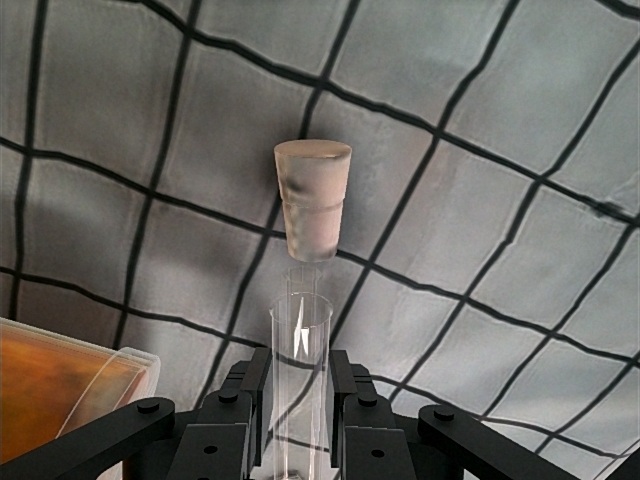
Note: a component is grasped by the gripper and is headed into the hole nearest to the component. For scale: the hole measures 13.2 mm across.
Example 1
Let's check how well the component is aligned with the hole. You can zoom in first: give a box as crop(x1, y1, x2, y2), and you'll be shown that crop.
crop(210, 210, 410, 410)
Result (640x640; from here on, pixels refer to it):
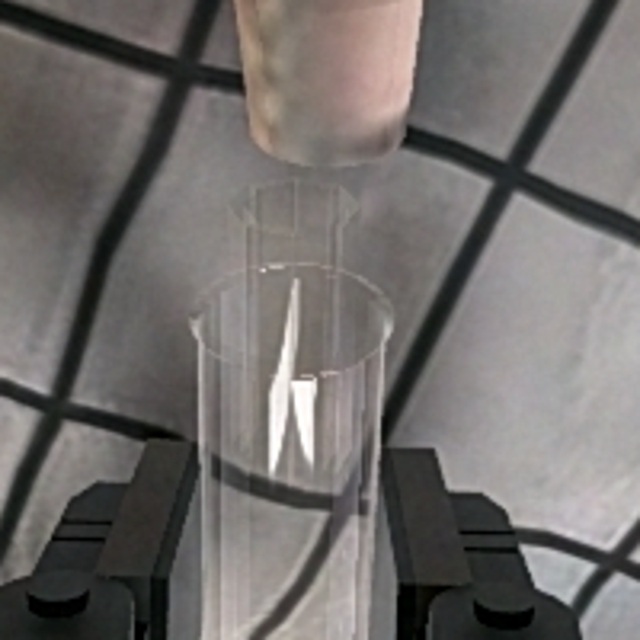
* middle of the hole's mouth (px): (328, 132)
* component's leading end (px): (294, 205)
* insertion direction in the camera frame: [0.01, -0.90, -0.43]
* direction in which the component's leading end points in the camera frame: [0.03, -0.92, -0.39]
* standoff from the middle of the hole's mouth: 8.2 mm
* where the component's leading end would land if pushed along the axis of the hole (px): (294, 131)
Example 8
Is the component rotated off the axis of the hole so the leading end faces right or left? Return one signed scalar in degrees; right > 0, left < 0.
1
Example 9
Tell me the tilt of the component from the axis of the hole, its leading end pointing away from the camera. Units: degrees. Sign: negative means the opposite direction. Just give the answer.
3
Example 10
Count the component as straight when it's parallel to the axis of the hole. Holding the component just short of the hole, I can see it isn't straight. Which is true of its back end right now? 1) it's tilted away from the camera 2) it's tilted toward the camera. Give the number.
2
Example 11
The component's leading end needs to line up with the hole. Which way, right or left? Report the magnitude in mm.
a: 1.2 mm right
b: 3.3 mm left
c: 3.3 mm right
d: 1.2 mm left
c
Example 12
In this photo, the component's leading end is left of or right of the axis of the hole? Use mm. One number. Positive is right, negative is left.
-3.3
